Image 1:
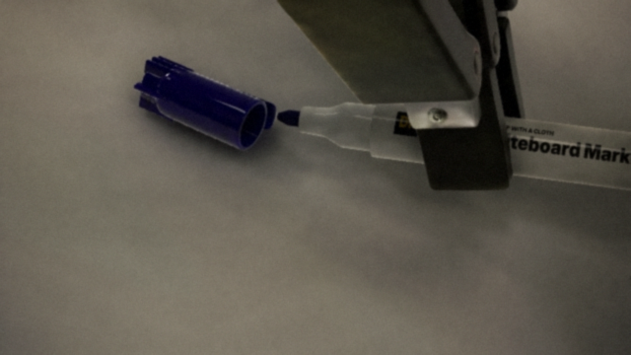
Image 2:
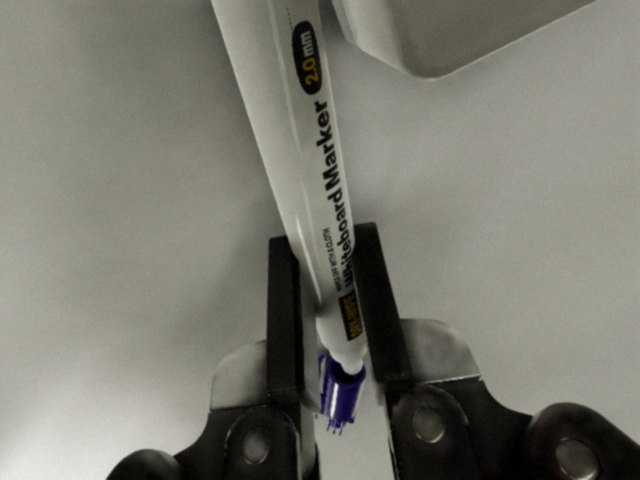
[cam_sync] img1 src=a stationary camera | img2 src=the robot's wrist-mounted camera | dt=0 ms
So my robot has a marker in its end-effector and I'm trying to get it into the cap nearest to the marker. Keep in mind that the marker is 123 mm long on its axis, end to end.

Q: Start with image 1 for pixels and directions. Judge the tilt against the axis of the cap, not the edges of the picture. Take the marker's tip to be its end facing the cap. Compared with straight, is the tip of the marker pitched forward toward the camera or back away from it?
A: The tip is pitched forward toward the camera.
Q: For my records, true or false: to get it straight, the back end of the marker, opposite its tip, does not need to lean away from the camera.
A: True
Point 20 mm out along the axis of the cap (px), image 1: (312, 151)
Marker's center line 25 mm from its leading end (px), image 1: (363, 127)
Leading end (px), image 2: (354, 374)
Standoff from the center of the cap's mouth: 8.4 mm
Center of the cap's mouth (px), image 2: (347, 369)
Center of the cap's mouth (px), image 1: (252, 125)
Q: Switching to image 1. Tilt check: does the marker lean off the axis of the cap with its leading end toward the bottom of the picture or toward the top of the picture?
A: Down
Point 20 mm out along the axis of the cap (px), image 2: (353, 336)
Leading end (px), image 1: (276, 116)
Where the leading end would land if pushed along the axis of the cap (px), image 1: (251, 105)
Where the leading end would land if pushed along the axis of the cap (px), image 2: (351, 387)
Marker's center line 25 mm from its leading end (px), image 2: (345, 337)
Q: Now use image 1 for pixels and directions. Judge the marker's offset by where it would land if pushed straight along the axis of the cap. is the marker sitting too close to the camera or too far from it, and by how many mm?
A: too close to the camera, 6.1 mm
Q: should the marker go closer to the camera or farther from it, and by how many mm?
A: farther from the camera, 6.1 mm
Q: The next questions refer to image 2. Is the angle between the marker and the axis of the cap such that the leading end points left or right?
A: Right
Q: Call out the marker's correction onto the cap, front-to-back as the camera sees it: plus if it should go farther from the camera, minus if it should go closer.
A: +7.3 mm
